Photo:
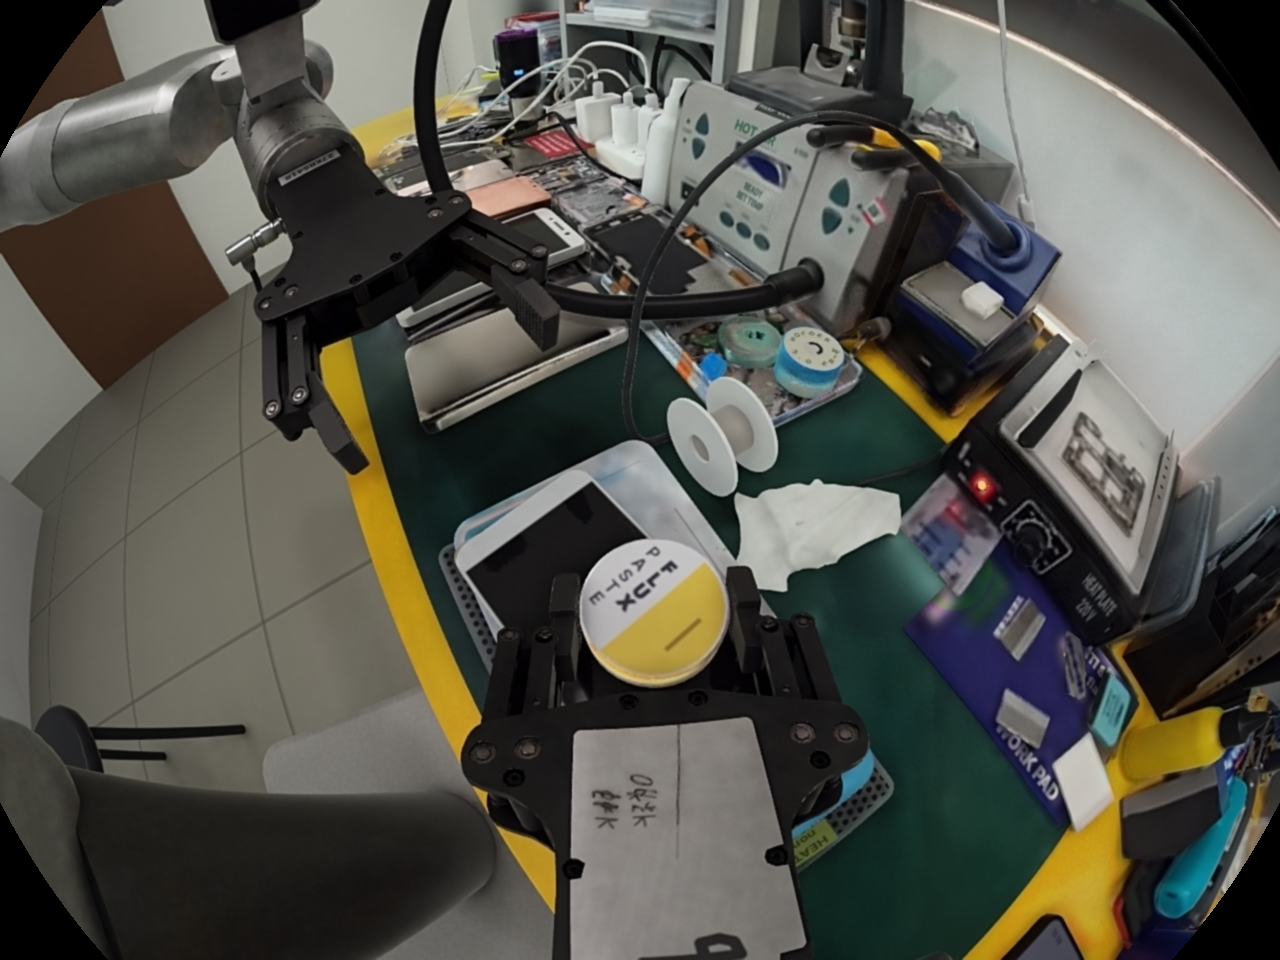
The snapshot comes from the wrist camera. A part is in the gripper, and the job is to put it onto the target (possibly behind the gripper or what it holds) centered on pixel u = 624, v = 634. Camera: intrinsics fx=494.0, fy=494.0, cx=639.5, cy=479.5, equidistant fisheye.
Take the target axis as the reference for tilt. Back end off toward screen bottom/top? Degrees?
Toward screen top, 2°
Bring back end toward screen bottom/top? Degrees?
Toward screen bottom, 2°
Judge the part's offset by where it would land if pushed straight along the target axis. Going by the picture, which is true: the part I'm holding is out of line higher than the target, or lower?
higher
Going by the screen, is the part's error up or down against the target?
The error is up on the screen.
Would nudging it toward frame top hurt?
Yes
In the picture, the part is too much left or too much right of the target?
Too much right
